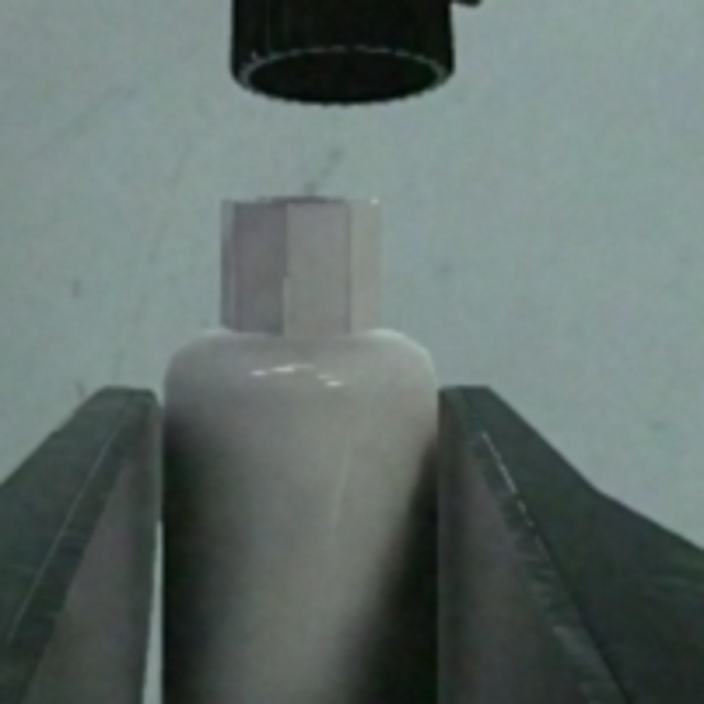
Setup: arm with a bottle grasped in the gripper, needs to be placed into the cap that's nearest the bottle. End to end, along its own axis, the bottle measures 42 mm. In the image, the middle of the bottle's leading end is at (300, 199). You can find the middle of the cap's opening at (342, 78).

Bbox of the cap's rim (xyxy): [248, 50, 437, 104]
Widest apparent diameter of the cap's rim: 189 px
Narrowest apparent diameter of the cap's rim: 54 px
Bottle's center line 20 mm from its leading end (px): (299, 475)
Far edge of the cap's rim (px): (342, 104)
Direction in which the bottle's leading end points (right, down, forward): [0.00, -1.00, 0.09]
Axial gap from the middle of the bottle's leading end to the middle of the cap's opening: 0.0065 m
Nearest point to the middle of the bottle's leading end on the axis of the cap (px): (344, 168)
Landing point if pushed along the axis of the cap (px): (299, 114)
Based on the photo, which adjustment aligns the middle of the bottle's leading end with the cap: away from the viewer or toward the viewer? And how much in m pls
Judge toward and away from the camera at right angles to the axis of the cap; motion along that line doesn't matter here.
0.0093 m toward
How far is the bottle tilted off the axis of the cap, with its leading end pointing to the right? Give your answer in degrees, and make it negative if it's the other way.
1
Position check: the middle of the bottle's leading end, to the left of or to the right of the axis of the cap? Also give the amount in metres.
0.0032 m left
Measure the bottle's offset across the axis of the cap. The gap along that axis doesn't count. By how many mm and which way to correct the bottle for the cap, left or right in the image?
3.2 mm right
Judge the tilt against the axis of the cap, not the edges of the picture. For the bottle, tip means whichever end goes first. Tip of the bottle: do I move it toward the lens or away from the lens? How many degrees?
Away from the lens, 15°
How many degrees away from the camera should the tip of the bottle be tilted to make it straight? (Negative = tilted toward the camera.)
15°
